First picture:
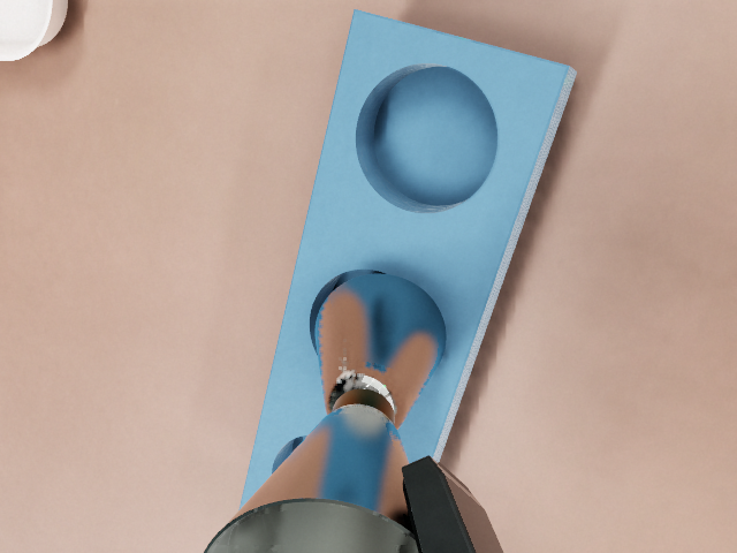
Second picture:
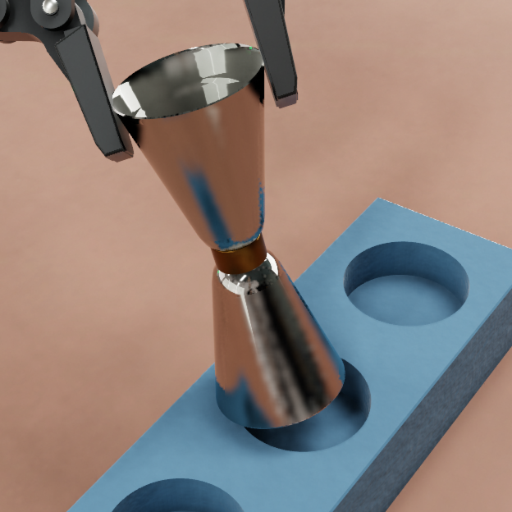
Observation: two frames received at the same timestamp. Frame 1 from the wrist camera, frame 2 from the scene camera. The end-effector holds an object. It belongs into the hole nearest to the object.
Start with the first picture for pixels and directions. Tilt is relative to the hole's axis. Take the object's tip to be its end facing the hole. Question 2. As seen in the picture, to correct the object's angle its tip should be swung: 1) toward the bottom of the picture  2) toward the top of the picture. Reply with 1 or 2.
1
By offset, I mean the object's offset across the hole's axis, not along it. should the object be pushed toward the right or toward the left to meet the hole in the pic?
toward the left
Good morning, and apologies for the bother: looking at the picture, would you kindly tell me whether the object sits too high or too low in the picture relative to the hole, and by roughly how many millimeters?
Too high, by 3 mm
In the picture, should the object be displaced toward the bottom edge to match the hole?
Yes
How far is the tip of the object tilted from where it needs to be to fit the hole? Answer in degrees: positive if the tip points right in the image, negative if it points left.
-15°
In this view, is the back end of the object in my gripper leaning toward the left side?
No
